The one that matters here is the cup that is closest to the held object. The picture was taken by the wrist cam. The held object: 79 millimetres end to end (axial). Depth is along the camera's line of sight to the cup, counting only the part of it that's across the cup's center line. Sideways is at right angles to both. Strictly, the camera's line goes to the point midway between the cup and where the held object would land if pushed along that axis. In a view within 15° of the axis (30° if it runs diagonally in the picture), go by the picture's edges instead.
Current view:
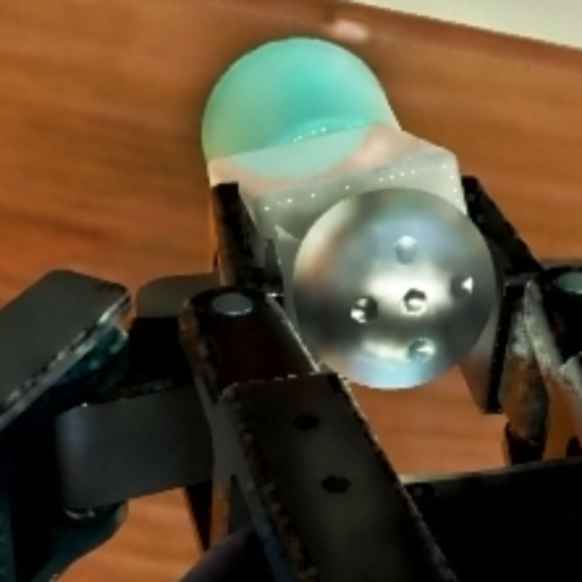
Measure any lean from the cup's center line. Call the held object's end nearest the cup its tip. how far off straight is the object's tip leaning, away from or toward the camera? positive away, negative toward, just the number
+11.5°
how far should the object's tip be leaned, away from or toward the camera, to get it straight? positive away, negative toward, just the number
-11.5°
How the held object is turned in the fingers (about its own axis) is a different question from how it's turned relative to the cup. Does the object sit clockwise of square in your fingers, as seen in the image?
No
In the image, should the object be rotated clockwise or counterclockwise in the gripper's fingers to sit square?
clockwise
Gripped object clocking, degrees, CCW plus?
+11.0°
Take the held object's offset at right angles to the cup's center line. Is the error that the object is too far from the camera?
No
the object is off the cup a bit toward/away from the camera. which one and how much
toward, 4.5 mm
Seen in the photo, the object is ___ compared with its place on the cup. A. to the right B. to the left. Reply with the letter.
B
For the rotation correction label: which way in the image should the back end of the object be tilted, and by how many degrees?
Left, 5.8°
